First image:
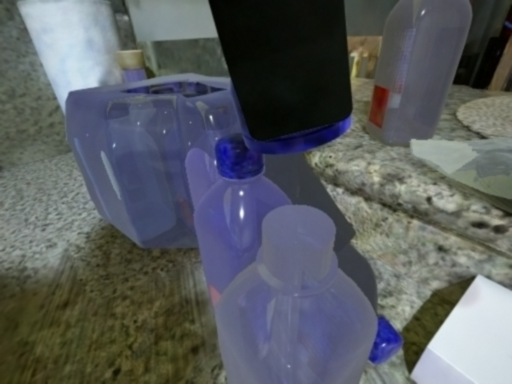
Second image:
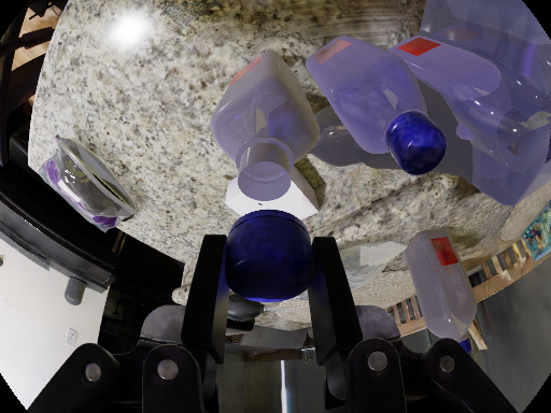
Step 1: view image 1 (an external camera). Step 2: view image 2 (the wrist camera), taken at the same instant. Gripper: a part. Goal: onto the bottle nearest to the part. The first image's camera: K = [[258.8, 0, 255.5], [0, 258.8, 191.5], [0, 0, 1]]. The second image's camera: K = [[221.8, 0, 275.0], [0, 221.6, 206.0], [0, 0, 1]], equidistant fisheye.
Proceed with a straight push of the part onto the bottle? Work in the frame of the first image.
Not yet. Swing the part's back end 12 degrees to the right and 3 degrees away from the viewer, pivoting on its leading end. Shift the part 2.1 mm to the right and 1.3 mm toward the viewer. Then guide it straight on.
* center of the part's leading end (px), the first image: (295, 129)
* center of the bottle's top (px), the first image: (298, 225)
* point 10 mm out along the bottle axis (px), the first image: (299, 201)
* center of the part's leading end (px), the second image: (268, 241)
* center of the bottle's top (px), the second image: (264, 183)
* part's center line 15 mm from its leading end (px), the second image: (269, 273)
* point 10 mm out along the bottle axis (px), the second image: (264, 197)
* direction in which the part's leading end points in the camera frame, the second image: [-0.03, -0.59, 0.81]
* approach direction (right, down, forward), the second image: [-0.03, -0.75, 0.66]
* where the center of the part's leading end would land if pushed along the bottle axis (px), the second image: (267, 180)
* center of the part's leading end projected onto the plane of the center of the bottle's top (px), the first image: (292, 222)
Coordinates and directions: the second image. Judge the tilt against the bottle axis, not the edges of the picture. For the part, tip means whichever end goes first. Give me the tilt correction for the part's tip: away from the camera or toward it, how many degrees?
Toward the camera, 12°
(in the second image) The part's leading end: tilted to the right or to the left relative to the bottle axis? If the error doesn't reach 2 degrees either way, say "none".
none
